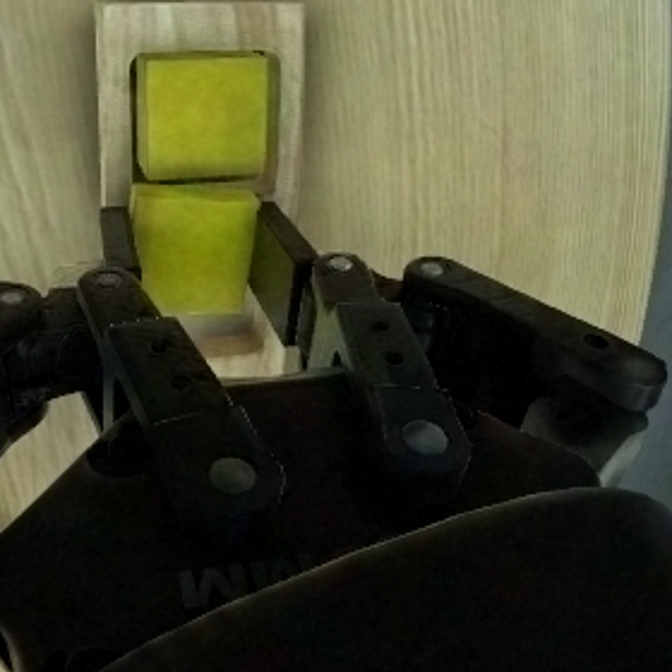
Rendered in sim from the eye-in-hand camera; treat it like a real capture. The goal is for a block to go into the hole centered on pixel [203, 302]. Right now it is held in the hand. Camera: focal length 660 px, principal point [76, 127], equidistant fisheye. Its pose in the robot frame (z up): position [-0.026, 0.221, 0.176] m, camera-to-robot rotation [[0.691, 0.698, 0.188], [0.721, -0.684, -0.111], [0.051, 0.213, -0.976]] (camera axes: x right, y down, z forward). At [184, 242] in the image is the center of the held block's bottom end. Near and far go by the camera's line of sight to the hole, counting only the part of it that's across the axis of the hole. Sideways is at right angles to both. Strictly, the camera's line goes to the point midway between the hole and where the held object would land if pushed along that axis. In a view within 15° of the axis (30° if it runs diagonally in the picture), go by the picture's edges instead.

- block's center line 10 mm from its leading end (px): [192, 257]
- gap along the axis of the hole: 4.2 mm
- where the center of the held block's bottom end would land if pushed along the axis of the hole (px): [181, 236]
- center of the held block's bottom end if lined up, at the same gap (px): [206, 309]
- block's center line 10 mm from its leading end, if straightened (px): [192, 257]
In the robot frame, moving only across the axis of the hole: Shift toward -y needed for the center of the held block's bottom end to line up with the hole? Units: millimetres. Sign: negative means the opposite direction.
8.8
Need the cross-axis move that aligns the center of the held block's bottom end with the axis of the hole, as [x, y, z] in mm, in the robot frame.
[19.8, -8.8, 0.0]
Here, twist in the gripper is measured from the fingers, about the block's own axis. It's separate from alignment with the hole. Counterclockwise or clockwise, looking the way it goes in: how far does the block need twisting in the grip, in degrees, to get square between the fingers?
counterclockwise, 6 degrees
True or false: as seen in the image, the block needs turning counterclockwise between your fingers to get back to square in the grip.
True
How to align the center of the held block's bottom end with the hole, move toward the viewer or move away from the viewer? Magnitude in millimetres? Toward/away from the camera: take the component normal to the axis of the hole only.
away, 21.5 mm
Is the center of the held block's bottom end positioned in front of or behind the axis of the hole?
in front
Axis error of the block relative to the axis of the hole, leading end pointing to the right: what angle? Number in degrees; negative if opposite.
1
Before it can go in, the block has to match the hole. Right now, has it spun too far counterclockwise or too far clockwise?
clockwise
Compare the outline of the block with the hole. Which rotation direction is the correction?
Counterclockwise
